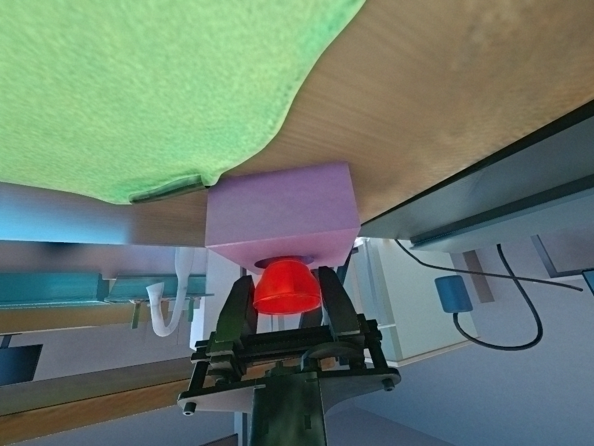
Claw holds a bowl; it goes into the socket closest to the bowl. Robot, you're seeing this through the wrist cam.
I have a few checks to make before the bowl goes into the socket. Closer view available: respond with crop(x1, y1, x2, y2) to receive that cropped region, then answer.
crop(230, 200, 350, 320)
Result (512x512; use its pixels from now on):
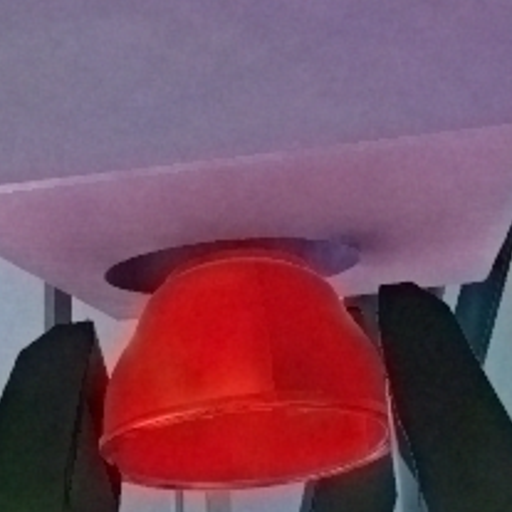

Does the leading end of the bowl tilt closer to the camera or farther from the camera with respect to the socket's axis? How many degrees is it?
Farther, 12.8°

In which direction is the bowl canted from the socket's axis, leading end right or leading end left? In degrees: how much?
Right, 0.1°

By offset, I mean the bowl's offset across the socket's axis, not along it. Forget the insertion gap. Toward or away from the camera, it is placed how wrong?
Too much toward the camera

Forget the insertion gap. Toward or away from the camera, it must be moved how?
Away from the camera
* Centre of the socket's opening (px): (234, 269)
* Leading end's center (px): (239, 281)
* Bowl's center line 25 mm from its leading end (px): (249, 429)
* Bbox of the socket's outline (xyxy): [104, 237, 361, 295]
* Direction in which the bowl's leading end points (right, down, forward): [-0.09, -0.82, 0.57]
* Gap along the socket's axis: 3 mm
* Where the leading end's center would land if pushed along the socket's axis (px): (237, 265)
